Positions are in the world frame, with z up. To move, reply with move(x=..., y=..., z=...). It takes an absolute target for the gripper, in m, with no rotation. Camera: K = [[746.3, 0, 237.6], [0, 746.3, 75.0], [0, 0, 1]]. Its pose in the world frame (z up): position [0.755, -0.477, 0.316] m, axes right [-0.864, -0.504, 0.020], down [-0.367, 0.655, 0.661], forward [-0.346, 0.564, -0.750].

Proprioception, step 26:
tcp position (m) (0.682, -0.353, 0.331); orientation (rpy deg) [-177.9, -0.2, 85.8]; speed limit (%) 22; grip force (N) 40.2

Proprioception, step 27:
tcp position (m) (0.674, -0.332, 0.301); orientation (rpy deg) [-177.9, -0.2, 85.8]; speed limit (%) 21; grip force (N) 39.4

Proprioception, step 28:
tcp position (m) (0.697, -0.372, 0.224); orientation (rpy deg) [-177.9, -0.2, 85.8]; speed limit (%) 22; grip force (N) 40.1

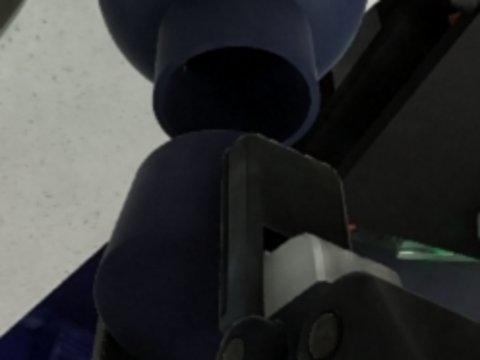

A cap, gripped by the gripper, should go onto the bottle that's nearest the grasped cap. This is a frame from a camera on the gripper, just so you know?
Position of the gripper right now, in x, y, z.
(0.697, -0.372, 0.224)
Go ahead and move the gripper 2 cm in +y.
move(x=0.697, y=-0.352, z=0.224)
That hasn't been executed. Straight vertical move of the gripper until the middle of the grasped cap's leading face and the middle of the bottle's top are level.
move(x=0.697, y=-0.372, z=0.204)
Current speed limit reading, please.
22%
